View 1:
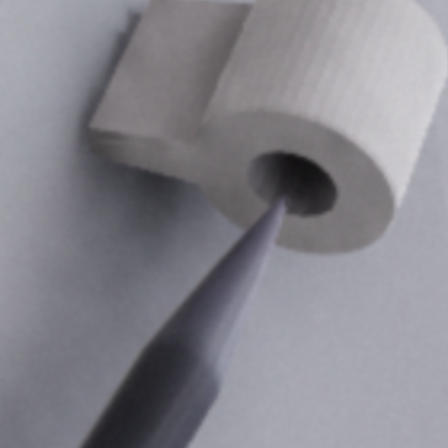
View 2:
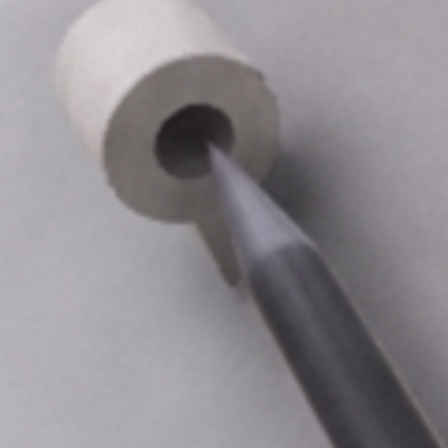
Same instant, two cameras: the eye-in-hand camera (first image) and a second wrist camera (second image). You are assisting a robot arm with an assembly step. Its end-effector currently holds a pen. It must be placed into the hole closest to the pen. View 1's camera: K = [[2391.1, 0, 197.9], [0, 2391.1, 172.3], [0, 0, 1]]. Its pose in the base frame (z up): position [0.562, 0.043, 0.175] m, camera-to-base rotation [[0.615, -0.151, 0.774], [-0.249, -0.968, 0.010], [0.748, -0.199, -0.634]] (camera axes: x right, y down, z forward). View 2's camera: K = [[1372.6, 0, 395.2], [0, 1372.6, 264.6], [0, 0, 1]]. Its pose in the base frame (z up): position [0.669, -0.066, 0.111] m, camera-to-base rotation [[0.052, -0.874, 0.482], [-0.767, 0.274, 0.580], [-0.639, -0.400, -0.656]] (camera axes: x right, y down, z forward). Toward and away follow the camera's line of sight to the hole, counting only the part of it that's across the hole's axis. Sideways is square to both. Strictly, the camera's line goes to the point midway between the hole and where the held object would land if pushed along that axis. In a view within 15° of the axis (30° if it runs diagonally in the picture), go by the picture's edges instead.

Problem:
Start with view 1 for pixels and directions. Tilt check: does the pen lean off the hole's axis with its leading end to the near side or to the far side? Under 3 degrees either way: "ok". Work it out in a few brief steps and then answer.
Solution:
If it were straight, the pen would be seen about 53° from end-on
It's seen about 51° from end-on
Its rear end leans 53 - 51 = 2° to the near side, so its leading end points to the far side
Answer: ok
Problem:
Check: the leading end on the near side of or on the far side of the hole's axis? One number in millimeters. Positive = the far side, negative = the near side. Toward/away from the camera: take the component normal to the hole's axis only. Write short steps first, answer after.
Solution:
View 1: leading end at (284,198), hole at (291,184)
View 2: leading end at (209,144), hole at (194,142)
Let g be the gap along the axis, d the offset away from view 1's camera, and s the offset to the right in view 1
s ≈ -0.2 mm
In view 1 it looks 1.6 mm out along the axis: 0.79 g + 0.61 d = 1.6
In view 2 it looks 1.2 mm across the axis (right is positive): 0.84 d + 0.54 s = 1.2
Solving: g = 0.8 mm, d = 1.6 mm
Answer: +1.6
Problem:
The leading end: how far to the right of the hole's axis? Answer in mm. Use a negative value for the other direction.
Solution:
-0.2
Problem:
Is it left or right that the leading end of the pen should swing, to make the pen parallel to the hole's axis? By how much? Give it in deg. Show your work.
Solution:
Leading end at (284,198)
20 mm back along its center line: (202,334)
If it were straight, that would be at (224,347)
The difference has a component of 24.6 px left
At about 10.16 px/mm, that's 24.6 / 10.16 = 2.4 mm
Its rear end leans asin(2.4 / 20) = 7° that way, so its leading end points right
Answer: 7 degrees left
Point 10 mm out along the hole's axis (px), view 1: (262,257)
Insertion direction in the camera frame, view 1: [0.32, -0.73, 0.60]
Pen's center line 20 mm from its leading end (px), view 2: (268,245)
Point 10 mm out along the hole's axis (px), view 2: (224,180)
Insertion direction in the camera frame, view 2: [-0.45, -0.50, 0.74]
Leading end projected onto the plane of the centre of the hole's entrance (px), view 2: (207,141)
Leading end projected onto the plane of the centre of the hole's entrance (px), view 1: (286,192)
